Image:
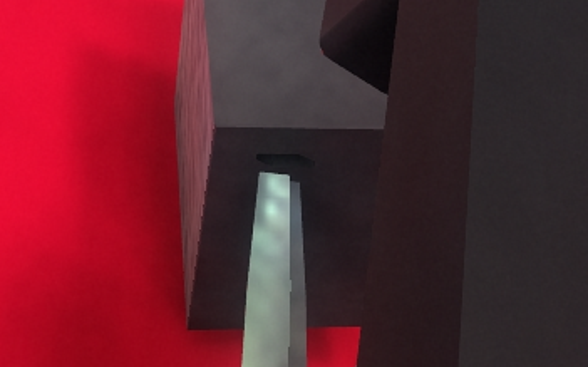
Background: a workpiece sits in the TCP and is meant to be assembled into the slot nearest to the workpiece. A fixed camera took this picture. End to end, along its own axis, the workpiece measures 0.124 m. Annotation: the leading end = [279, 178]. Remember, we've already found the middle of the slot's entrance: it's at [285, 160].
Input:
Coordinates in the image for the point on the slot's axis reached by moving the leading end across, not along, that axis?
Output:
[289, 183]
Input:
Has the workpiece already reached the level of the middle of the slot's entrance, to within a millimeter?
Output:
No
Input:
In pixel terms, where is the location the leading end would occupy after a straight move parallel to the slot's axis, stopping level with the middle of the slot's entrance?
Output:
[276, 155]
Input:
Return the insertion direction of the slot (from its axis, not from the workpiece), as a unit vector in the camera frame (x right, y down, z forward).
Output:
[-0.13, -0.72, 0.68]
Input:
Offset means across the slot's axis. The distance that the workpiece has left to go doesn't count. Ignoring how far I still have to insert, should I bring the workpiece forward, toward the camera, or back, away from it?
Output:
I should bring it back.
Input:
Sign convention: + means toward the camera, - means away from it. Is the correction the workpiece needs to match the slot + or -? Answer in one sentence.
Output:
The correction is -.
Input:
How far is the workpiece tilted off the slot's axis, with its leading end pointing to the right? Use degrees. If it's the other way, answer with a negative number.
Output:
6
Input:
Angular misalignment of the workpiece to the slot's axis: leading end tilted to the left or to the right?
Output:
Right
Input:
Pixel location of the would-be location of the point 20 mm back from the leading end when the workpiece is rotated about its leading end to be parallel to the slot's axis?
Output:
[292, 277]
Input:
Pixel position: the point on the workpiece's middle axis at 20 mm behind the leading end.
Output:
[276, 268]
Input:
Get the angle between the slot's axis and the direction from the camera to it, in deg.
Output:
49
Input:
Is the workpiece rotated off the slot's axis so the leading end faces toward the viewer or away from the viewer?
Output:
Away
